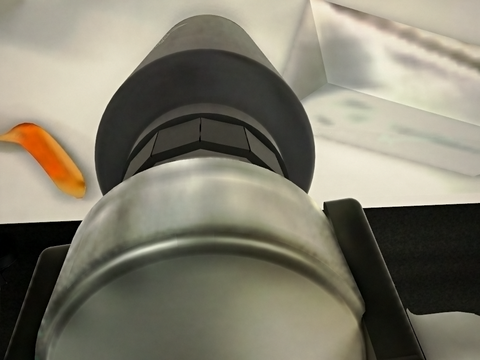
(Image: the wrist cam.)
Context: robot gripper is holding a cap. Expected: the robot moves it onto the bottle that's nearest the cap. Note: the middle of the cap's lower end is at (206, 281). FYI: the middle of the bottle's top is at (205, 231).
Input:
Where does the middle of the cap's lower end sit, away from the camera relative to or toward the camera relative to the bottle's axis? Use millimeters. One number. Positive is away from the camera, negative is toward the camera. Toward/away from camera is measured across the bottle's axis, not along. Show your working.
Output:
Leading end at (206, 281), bottle at (205, 231)
Gap along the axis ≈ 28.1 mm
Pushed straight on, it lands at (207, 220)
Its miss has a component of 12.0 px toward the camera
Scale that way ≈ 3.93 px/mm
Offset = 12.0 / 3.93 = 3.1 mm
=> -3.1

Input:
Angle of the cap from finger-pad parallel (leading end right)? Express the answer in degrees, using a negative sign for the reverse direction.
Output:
-2

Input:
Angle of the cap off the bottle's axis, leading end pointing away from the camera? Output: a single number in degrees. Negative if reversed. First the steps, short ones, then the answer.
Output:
Leading end at (206, 281)
10 mm back along its center line: (207, 317)
If it were straight, that would be at (206, 312)
The difference has a component of 5.7 px away from the camera
At about 5.16 px/mm, that's 5.7 / 5.16 = 1.1 mm
Its rear end leans asin(1.1 / 10) = 6° that way, so its leading end points toward the camera
=> -6

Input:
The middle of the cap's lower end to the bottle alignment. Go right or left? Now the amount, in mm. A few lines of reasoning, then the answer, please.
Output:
Leading end at (206, 281), bottle at (205, 231)
Gap along the axis ≈ 28.1 mm
Pushed straight on, it lands at (207, 220)
Its miss has a component of 1.5 px right
Scale that way ≈ 4.31 px/mm
Offset = 1.5 / 4.31 = 0.3 mm
=> left, 0.3 mm

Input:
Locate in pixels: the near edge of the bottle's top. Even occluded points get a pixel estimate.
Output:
(207, 141)

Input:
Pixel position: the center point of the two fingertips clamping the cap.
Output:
(208, 250)

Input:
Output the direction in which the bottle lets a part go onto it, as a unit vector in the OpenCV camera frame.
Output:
[-0.05, -0.33, 0.94]

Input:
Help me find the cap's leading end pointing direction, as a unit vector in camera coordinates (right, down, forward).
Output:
[-0.08, -0.44, 0.90]
